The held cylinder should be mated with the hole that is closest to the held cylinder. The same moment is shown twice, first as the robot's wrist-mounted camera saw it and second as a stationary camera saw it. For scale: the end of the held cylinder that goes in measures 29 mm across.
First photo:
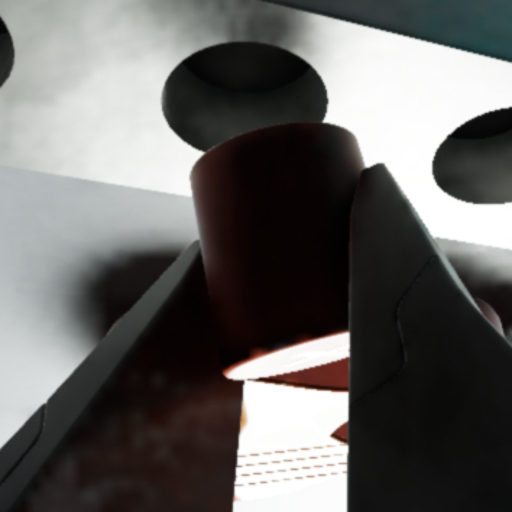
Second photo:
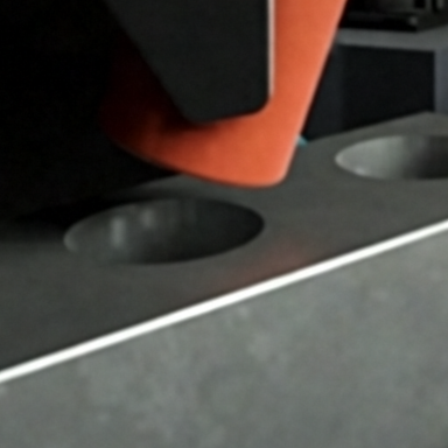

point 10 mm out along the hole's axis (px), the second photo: x=159, y=163
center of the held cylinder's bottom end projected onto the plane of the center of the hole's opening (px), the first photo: x=274, y=112
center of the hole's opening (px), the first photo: x=245, y=105
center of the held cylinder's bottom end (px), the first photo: x=274, y=158
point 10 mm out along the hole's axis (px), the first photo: x=244, y=146
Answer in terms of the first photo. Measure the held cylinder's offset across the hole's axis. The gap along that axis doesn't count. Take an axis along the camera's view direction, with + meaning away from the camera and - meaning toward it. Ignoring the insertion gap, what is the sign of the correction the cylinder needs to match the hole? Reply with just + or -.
-
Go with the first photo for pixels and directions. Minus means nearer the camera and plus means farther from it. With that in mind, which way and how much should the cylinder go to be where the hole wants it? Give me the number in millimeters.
-1.7 mm
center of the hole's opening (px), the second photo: x=164, y=229
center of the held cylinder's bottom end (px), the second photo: x=190, y=148
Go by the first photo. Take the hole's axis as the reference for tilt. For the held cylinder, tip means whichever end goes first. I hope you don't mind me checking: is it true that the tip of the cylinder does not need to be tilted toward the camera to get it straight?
Yes
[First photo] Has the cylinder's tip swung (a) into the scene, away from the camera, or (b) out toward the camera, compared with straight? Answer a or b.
b
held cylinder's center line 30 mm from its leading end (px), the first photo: x=315, y=340
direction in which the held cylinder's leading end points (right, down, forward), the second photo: [-0.31, 0.89, 0.34]
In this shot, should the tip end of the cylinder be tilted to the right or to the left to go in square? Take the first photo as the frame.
It should be tilted to the right.
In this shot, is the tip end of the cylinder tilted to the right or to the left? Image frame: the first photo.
It's tilted to the left.
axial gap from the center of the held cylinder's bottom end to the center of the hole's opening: 11.2 mm
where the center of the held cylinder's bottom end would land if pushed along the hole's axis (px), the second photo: x=196, y=220
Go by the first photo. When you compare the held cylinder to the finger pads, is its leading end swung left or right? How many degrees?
right, 1°
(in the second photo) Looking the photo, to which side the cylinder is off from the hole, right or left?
Right
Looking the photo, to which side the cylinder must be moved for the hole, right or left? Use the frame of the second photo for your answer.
Left
